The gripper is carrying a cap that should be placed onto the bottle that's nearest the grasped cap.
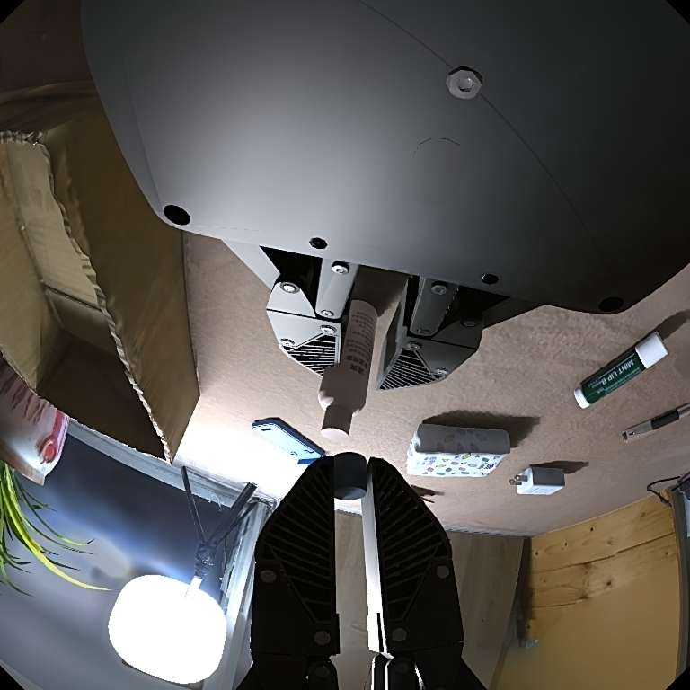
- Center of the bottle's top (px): [334, 434]
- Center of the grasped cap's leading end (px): [347, 460]
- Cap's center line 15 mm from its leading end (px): [349, 493]
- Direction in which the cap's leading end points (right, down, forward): [-0.03, -0.65, 0.76]
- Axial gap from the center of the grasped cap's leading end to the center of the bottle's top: 8.1 mm
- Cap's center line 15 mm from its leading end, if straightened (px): [341, 495]
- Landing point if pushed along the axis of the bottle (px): [350, 442]
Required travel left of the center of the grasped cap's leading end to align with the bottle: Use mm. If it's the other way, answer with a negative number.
7.1
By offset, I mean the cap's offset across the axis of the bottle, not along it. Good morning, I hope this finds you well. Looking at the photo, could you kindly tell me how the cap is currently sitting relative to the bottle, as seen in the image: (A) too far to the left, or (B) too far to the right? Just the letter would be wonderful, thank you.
B
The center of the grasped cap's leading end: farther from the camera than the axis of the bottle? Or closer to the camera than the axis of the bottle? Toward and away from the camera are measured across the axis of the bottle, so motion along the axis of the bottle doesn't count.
Farther
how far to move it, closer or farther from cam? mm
closer, 4.8 mm
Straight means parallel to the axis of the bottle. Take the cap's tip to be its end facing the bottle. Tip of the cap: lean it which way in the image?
Right
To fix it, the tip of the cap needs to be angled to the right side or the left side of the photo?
It needs to be angled to the right side.
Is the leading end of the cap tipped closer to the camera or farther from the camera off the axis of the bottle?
Farther
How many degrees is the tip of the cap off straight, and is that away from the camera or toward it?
9°, away from the camera
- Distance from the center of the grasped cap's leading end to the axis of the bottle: 8.6 mm
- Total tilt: 13 degrees
